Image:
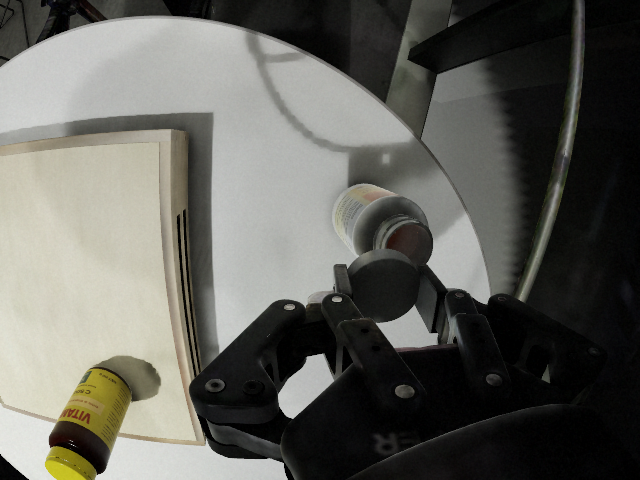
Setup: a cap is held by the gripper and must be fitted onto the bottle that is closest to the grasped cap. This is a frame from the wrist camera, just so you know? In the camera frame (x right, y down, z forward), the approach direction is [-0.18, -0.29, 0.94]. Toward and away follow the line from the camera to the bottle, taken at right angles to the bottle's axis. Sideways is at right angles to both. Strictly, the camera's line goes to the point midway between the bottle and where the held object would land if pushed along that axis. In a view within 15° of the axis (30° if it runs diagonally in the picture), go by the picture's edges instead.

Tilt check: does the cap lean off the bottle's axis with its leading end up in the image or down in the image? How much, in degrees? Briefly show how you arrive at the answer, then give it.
Leading end at [380, 281]
10 mm back along its center line: [383, 292]
If it were straight, that would be at [386, 289]
The difference has a component of 3.8 px down in the image
At about 1.93 px/mm, that's 3.8 / 1.93 = 2.0 mm
Its tail end leans asin(2.0 / 10) = 12° that way, so its leading end points up in the image
So: Up, 12 degrees

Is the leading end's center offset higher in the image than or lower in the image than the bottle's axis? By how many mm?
Lower, 25.4 mm

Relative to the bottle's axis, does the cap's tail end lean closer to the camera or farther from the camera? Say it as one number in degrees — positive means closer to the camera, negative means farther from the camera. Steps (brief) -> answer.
Leading end at [380, 281]
10 mm back along its center line: [383, 292]
If it were straight, that would be at [386, 289]
The difference has a component of 0.5 px closer to the camera
At about 1.6 px/mm, that's 0.5 / 1.6 = 0.3 mm
Its tail end leans asin(0.3 / 10) = 2° that way, so its leading end points farther from the camera
So: +2

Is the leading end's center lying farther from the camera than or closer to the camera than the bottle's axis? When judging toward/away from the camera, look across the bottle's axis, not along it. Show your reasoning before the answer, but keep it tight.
Leading end at [380, 281], bottle at [409, 249]
Gap along the axis ≈ 22.3 mm
Pushed straight on, it lands at [367, 267]
Its miss has a component of 19.2 px closer to the camera
Scale that way ≈ 1.41 px/mm
Offset = 19.2 / 1.41 = 13.6 mm
So: Closer

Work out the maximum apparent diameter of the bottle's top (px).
56 px

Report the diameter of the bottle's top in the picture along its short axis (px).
47 px

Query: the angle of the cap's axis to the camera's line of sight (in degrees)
34 degrees

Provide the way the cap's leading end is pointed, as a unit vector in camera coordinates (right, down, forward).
[-0.02, -0.41, 0.91]
